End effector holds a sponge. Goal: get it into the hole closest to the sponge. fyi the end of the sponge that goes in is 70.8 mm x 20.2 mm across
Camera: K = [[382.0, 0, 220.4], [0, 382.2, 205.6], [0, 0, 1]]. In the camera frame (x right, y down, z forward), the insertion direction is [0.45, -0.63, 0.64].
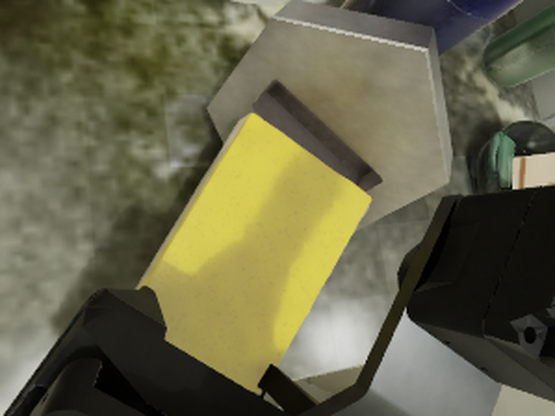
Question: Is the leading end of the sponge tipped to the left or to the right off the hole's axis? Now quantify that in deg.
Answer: right, 2°

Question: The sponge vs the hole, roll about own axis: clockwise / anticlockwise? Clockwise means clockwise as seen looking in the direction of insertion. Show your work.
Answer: Across its leading end, its midline runs from (245, 113) to (363, 196)
Matched to the hole, that would run from (245, 114) to (364, 196)
So it's rolled about 2° clockwise
Final answer: clockwise

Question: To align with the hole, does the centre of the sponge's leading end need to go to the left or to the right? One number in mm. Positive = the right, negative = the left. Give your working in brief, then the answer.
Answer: Leading end at (306, 157), hole at (316, 142)
Gap along the axis ≈ 13.4 mm
Pushed straight in, it lands at (315, 142)
Its miss has a component of 1.0 px to the left
Scale that way ≈ 2.06 px/mm
Offset = 1.0 / 2.06 = 0.5 mm
Final answer: 0.5

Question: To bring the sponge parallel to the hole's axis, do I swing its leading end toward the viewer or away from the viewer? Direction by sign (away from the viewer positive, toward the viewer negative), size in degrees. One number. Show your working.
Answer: If it were straight, the sponge would be seen about 37° from end-on
It's seen about 72° from end-on
Its rear end leans 72 - 37 = 35° away from the viewer, so its leading end points toward the viewer
Final answer: 35
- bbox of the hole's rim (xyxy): [250, 77, 385, 199]
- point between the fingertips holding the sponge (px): (199, 332)
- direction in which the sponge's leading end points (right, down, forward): [0.52, -0.85, 0.09]
